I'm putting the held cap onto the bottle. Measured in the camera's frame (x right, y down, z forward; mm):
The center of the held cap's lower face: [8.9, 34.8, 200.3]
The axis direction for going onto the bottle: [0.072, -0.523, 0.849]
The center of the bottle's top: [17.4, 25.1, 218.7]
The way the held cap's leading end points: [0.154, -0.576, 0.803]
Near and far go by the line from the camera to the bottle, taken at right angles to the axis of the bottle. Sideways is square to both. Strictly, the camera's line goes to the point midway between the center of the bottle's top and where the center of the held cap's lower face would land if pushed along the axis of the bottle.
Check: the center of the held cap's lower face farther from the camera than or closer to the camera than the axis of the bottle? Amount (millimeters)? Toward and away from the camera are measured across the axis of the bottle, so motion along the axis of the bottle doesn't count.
1.4 mm closer
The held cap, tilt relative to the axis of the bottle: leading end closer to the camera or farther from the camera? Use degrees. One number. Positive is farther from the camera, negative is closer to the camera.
-4
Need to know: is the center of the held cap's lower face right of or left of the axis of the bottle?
Left
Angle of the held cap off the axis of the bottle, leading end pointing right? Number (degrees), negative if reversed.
5
